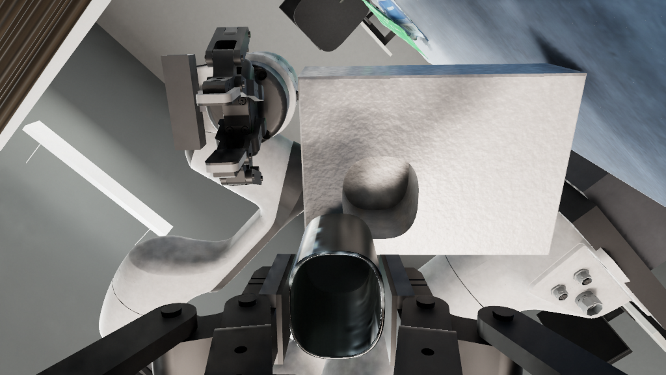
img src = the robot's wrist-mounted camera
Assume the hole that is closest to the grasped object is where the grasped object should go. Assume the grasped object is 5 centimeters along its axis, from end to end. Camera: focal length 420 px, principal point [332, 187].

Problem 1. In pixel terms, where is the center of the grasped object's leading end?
[337, 253]
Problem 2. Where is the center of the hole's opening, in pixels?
[380, 199]
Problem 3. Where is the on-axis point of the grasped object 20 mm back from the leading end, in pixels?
[337, 271]
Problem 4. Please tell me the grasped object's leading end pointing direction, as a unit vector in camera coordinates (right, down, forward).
[0.02, -0.19, 0.98]
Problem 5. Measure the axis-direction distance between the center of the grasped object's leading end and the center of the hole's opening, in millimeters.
6.0
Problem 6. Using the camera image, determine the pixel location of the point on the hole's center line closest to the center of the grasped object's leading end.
[381, 205]
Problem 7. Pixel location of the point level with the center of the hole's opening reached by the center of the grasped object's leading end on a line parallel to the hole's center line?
[337, 246]
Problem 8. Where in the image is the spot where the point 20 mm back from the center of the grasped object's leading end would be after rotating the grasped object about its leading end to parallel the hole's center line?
[336, 280]
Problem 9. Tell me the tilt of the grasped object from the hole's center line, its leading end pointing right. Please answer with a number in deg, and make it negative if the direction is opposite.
-1
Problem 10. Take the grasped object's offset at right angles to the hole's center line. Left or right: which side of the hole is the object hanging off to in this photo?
left
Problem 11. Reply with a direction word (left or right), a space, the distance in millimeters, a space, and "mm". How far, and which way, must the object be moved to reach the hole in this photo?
right 19.9 mm
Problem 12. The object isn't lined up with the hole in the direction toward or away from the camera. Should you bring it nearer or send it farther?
Nearer
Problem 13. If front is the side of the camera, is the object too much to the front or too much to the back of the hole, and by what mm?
Too much to the back, 22.1 mm.
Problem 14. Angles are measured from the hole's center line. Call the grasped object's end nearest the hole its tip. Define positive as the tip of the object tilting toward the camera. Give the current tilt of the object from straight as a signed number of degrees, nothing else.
-11
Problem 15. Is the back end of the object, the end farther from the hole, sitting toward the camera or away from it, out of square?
Toward the camera
